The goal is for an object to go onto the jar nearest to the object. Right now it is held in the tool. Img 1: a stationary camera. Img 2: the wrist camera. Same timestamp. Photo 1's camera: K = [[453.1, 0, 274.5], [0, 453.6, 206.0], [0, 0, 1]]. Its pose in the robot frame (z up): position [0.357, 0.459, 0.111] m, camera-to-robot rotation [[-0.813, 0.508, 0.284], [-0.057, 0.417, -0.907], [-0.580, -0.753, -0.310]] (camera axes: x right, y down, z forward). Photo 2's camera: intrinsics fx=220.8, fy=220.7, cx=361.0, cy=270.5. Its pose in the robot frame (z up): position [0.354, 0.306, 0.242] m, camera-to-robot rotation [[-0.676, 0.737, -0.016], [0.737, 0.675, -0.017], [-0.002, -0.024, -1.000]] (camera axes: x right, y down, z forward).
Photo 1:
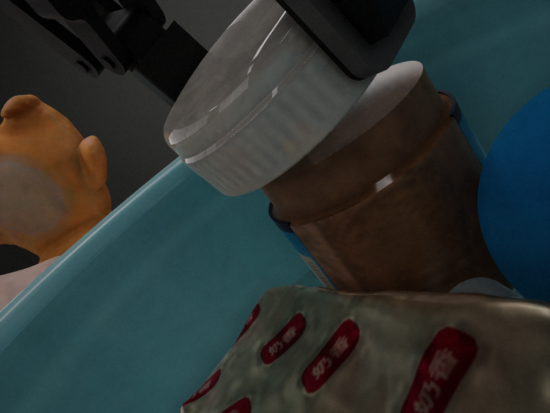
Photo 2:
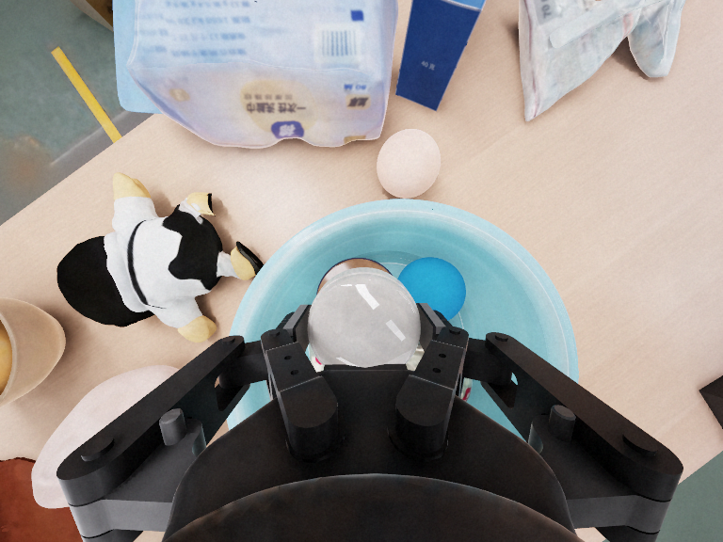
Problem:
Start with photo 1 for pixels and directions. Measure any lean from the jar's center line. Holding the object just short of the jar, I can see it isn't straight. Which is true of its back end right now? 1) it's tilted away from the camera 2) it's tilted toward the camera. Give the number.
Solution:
2
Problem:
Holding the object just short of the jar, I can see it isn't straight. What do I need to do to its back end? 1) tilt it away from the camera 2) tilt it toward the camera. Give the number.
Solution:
1
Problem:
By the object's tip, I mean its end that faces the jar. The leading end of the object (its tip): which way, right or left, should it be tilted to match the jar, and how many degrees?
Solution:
Left, 10.5°
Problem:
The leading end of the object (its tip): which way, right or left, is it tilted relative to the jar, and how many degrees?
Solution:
Right, 10.5°
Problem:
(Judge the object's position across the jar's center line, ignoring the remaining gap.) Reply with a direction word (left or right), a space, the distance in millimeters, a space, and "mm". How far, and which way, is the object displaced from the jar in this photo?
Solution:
left 4.8 mm
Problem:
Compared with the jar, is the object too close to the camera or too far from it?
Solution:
Too close
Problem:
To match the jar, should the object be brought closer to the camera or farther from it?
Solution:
Farther
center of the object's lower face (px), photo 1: x=298, y=100
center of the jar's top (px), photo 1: x=331, y=120
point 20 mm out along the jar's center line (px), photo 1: x=295, y=67
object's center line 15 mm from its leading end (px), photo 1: x=261, y=64
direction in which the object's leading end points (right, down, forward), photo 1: [0.71, 0.58, 0.40]
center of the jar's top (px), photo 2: x=358, y=301
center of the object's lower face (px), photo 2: x=363, y=317
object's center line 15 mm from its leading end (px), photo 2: x=363, y=326
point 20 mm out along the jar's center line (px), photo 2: x=357, y=305
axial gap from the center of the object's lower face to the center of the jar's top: 12.7 mm
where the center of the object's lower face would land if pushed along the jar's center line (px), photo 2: x=363, y=313
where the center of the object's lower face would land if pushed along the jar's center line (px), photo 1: x=322, y=135
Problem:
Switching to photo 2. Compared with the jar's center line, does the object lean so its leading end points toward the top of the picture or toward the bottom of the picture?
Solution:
up
